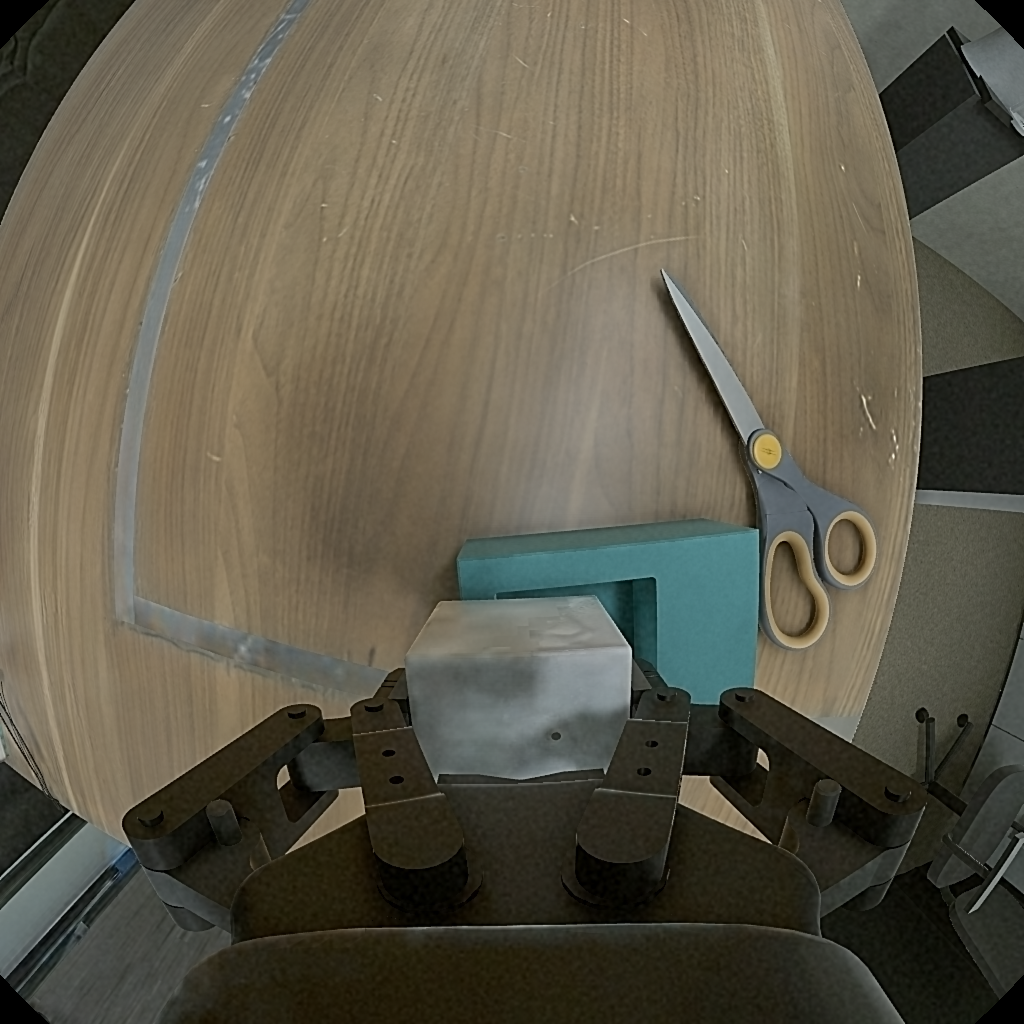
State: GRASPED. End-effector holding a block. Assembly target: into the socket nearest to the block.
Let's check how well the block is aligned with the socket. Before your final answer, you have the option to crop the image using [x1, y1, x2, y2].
[280, 490, 710, 920]
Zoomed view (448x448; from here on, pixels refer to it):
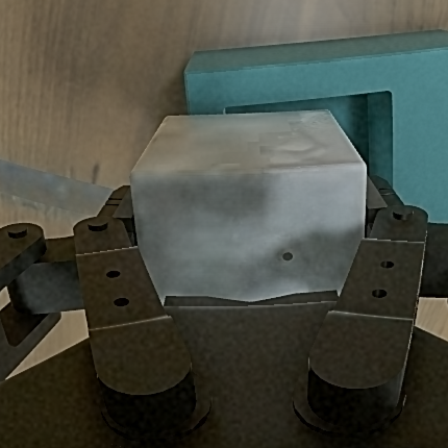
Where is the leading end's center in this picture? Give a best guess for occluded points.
x=250, y=188
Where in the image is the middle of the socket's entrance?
x=313, y=179
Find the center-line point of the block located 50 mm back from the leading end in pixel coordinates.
x=251, y=266
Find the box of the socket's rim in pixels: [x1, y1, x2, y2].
[222, 90, 392, 258]
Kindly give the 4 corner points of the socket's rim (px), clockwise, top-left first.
x=222, y=107, x=391, y=90, x=392, y=238, x=237, y=258
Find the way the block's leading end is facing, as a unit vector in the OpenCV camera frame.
[0.01, -0.07, 1.00]
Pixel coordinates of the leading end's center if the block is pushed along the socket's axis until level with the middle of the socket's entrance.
x=249, y=185
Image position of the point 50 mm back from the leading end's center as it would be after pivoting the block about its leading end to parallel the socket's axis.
x=260, y=266
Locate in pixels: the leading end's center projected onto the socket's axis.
x=315, y=182
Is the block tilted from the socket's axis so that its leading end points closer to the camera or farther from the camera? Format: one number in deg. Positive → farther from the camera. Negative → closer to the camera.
1
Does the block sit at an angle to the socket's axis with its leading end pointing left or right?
Right
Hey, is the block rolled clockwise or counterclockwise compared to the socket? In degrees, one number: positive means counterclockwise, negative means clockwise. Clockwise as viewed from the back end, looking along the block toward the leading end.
-2
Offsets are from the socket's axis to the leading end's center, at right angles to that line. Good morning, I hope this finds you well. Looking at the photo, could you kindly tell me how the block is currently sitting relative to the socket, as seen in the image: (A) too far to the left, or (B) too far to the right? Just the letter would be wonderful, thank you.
A
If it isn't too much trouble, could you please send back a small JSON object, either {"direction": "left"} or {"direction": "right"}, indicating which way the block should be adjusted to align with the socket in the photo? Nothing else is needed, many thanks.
{"direction": "right"}
